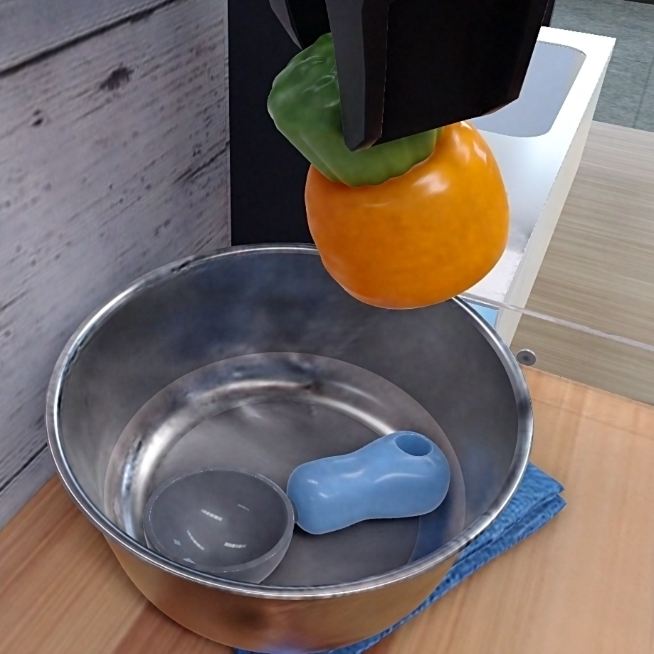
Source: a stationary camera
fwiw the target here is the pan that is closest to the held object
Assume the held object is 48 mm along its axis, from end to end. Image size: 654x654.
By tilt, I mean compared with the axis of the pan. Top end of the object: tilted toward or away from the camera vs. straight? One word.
toward

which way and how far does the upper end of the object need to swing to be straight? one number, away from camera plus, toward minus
+12.1°

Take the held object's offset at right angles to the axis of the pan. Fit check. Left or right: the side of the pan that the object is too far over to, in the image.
Right

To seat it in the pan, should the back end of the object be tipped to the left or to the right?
right
